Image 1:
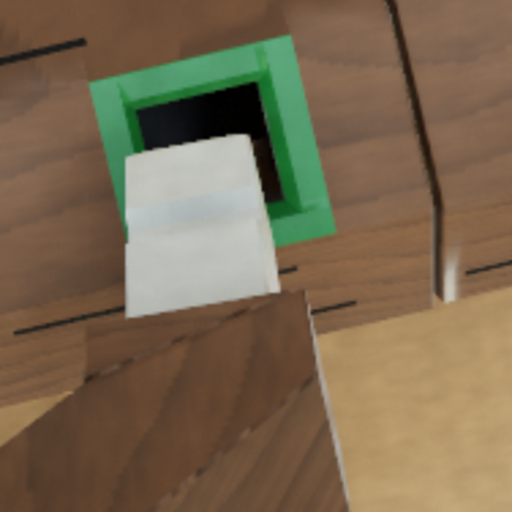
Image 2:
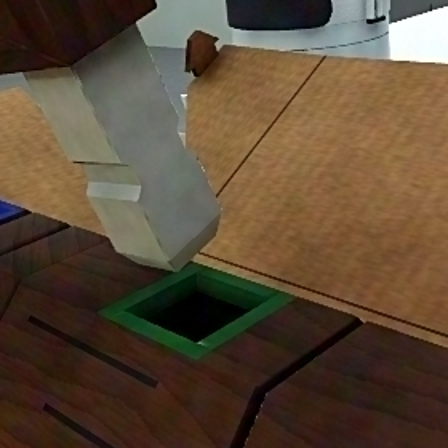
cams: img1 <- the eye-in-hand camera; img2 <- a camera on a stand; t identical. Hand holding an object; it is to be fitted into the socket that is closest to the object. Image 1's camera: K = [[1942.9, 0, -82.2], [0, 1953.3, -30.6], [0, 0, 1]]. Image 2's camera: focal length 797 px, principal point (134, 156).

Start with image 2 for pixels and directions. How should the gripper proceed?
Swing the object's tail end 17° to the right and 5° further from the camera, pivoting on its leading end. Shift the object 2 mm to the right and 2 mm nearer to the camera. Then slide it straight in.
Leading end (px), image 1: (197, 181)
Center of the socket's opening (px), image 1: (212, 158)
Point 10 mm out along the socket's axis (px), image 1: (223, 177)
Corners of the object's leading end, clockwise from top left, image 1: (136, 146), (238, 126), (259, 216), (158, 234)
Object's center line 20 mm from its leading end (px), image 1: (206, 293)
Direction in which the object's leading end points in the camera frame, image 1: [0.10, -0.39, 0.91]
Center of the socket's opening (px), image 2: (196, 304)
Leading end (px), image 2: (178, 250)
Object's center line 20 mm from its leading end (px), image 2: (120, 133)
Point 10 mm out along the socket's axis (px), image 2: (189, 242)
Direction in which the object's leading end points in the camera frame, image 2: [0.41, 0.84, 0.35]
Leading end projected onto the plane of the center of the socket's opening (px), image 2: (183, 300)
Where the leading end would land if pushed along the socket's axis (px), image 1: (189, 165)
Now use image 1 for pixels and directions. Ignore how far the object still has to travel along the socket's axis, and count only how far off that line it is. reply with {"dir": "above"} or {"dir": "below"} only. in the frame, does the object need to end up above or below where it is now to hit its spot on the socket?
{"dir": "above"}
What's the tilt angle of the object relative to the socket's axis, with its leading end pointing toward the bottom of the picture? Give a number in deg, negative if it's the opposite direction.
-18
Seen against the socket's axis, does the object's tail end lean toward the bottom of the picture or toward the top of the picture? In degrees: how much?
18° down
